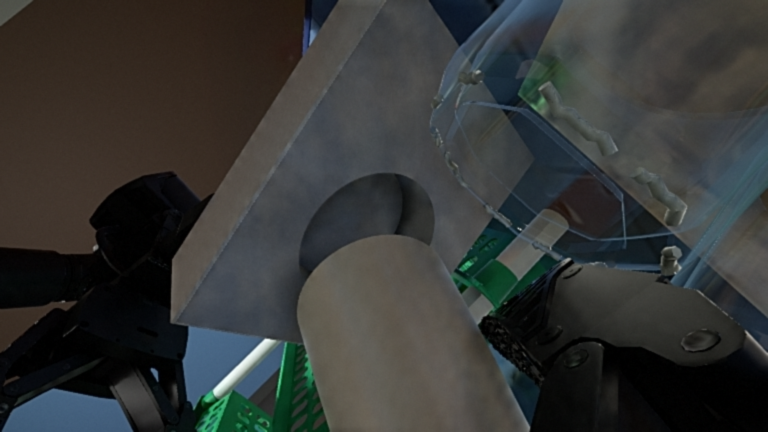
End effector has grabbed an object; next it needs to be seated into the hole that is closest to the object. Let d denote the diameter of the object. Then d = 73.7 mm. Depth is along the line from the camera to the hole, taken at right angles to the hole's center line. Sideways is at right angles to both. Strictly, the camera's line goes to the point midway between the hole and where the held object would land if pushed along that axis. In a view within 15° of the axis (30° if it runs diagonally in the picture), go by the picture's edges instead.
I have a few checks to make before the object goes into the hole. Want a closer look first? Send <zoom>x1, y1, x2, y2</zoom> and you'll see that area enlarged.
<zoom>160, 52, 540, 432</zoom>
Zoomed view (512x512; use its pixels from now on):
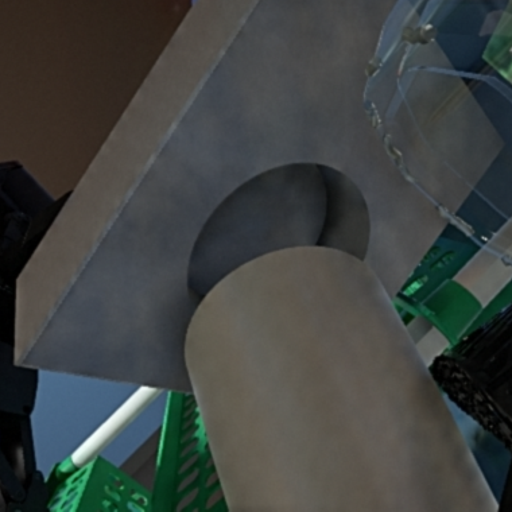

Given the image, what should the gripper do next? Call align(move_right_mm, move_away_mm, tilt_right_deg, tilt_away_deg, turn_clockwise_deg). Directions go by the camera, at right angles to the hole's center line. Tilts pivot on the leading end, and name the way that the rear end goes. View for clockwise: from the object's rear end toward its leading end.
align(17.0, -11.0, 10, 8, 0)

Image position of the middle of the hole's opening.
(288, 260)

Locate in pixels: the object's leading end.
(292, 336)

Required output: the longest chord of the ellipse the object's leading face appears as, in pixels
211 px

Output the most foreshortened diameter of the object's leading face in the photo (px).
154 px

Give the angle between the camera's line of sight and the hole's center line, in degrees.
42.6°

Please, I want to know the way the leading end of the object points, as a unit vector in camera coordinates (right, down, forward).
[-0.30, -0.43, 0.85]

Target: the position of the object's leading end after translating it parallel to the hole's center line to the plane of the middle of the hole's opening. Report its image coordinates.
(268, 305)

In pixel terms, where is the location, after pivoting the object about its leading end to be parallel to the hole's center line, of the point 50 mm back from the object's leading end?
(382, 453)

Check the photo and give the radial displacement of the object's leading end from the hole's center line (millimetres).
20.3 mm
